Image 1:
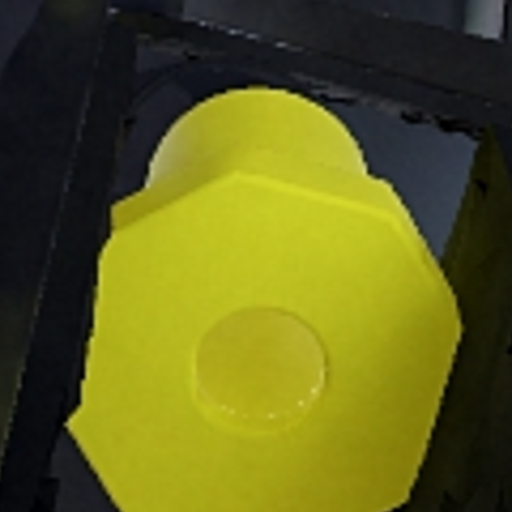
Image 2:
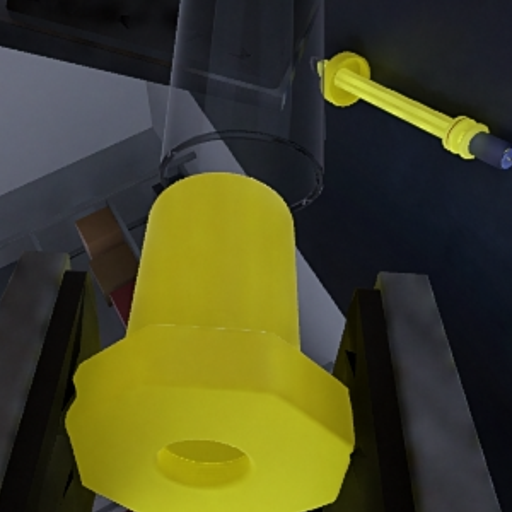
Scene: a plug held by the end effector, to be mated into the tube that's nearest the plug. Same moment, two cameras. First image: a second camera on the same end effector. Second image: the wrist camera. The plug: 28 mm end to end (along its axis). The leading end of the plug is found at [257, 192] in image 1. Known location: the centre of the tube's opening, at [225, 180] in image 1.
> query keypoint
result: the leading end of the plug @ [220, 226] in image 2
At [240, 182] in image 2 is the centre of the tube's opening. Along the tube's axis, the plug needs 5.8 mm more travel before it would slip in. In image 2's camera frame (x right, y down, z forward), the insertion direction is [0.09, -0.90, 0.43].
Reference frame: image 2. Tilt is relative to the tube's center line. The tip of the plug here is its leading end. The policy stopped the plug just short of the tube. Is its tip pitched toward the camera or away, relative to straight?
Its tip is pitched away from the camera.
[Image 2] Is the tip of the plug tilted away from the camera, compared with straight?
Yes
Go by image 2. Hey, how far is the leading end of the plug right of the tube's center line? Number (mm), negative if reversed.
-1.9
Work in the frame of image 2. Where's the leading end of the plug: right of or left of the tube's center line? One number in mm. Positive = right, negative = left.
-1.9
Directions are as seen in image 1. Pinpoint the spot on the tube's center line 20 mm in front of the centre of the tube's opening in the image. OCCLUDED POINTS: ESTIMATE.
[253, 193]
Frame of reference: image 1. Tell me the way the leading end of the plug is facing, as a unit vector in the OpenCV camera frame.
[-0.02, -0.20, 0.98]
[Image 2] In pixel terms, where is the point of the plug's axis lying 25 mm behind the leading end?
[206, 428]
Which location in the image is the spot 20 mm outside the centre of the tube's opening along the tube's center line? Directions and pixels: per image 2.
[229, 351]
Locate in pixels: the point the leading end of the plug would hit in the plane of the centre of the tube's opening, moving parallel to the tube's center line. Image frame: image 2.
[224, 181]
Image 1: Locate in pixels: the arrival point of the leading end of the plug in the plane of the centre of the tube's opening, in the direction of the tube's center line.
[249, 188]
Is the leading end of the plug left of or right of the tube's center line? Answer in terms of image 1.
Right
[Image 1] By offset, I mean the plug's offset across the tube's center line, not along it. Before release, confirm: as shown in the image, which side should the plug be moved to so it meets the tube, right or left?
Left
